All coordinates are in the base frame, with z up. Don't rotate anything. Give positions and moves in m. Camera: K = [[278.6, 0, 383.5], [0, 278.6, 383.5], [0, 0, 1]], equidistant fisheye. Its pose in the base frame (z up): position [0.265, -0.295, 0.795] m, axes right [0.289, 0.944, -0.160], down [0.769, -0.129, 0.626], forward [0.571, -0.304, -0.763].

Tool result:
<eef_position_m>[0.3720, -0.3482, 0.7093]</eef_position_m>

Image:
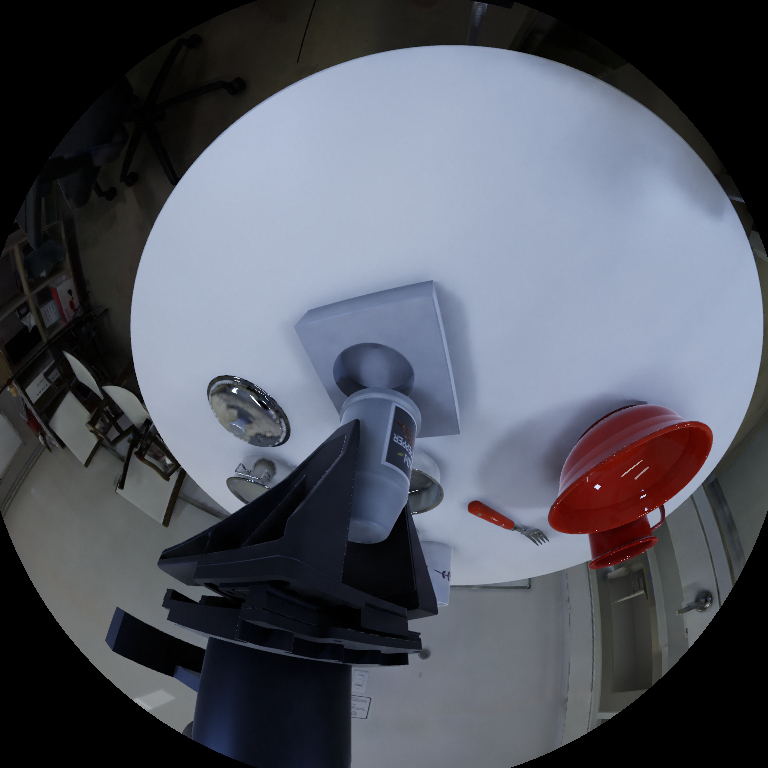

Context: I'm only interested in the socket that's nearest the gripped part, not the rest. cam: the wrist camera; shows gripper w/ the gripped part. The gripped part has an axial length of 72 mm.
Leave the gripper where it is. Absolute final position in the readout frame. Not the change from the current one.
[0.3720, -0.3482, 0.7093]
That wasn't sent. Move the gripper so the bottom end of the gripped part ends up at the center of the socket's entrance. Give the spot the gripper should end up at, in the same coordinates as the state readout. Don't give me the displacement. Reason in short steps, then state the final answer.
Now at [0.3720, -0.3482, 0.7093]
Move by [-0.0187, -0.0018, -0.0147]
x: 0.3720 - 0.0187 = 0.3533
y: -0.3482 - 0.0018 = -0.3500
z: 0.7093 - 0.0147 = 0.6946
Final answer: [0.3533, -0.3500, 0.6946]
